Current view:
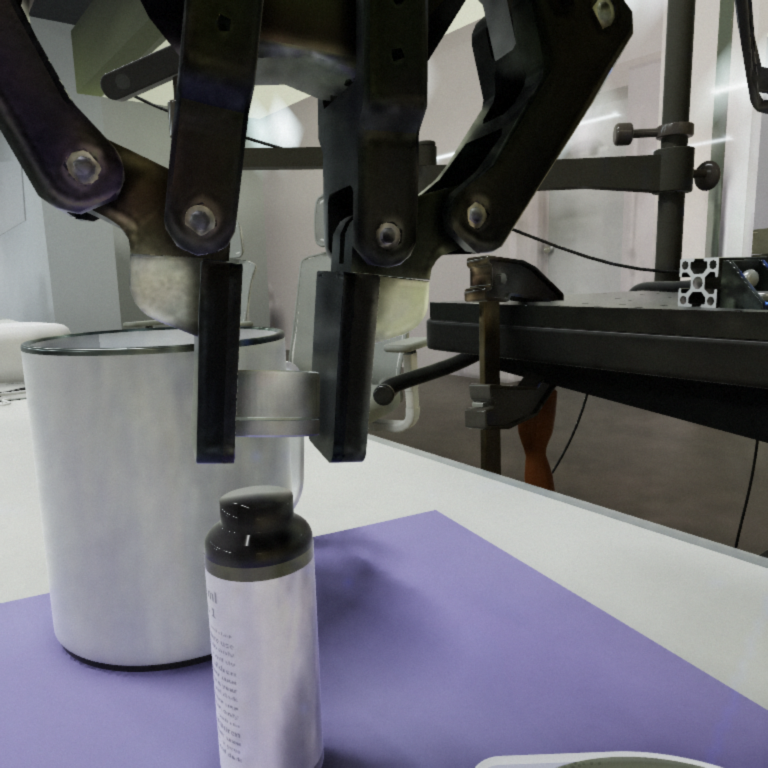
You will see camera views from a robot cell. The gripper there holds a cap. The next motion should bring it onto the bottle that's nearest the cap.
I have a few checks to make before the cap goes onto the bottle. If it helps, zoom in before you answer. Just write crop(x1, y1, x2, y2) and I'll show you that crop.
crop(180, 320, 390, 530)
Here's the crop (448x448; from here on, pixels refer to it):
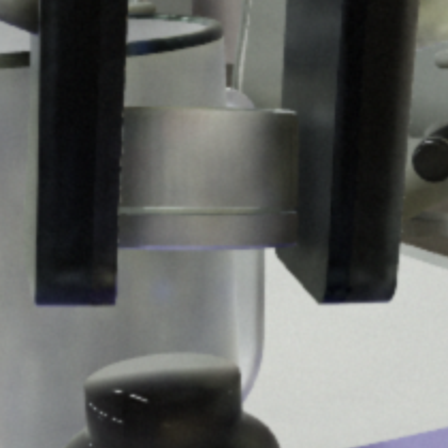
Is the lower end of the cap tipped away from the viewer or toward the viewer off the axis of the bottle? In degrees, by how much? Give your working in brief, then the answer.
Lower end at [196, 243]
10 mm back along its center line: [197, 145]
If it were straight, that would be at [191, 146]
The difference has a component of 3.0 px away from the viewer
At about 1.66 px/mm, that's 3.0 / 1.66 = 1.8 mm
Its tail end leans asin(1.8 / 10) = 10° that way, so its lower end points toward the viewer
Answer: Toward, 10 deg
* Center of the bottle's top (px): [163, 377]
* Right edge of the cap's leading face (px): [303, 243]
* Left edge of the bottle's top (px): [83, 384]
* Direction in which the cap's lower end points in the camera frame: [-0.01, 1.00, -0.02]
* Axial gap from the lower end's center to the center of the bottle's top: 14.5 mm
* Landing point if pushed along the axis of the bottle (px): [203, 381]
